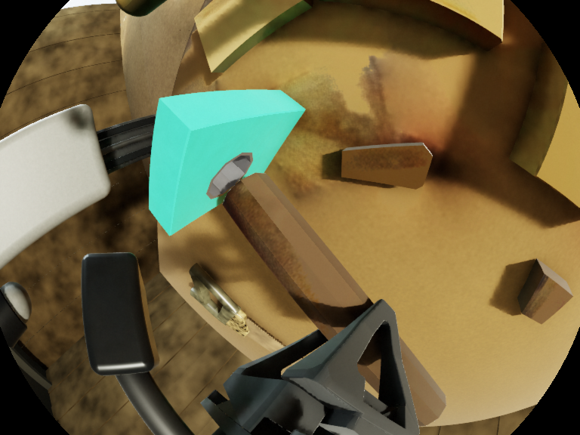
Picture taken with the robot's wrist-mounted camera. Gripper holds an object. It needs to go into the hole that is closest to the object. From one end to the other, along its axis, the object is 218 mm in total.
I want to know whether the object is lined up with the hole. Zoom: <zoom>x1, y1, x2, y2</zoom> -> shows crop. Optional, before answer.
<zoom>160, 140, 380, 360</zoom>
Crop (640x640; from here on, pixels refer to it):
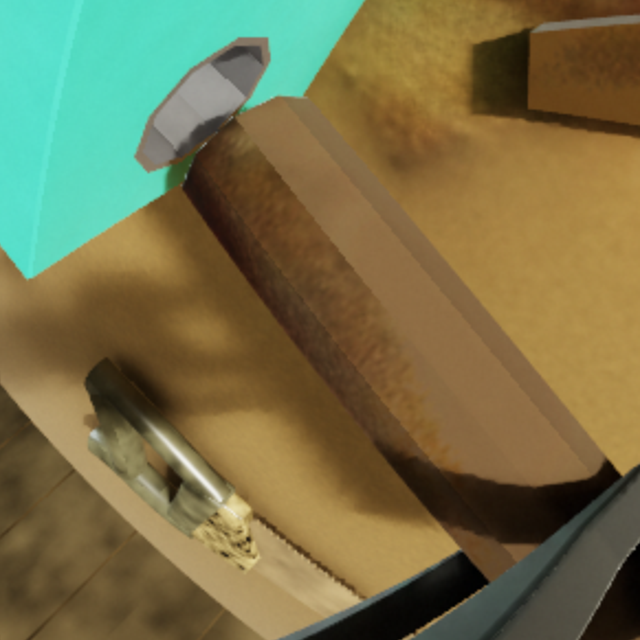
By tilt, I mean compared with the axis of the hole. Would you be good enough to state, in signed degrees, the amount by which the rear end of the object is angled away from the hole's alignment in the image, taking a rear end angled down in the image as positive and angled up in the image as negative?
+6.9°
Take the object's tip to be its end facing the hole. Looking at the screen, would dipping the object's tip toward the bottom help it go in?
Yes
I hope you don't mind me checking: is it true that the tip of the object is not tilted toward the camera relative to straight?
Yes
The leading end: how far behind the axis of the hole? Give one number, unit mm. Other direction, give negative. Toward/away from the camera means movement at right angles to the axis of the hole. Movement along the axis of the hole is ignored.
1.7
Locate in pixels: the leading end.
[248, 149]
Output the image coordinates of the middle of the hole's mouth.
[205, 105]
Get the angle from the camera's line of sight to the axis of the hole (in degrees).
68.9°
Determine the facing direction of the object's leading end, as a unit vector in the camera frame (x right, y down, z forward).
[-0.62, -0.76, 0.21]
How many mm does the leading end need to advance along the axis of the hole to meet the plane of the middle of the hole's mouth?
14.3 mm
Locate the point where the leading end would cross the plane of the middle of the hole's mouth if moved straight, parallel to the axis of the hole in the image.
[206, 108]
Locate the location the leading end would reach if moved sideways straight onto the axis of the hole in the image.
[247, 147]
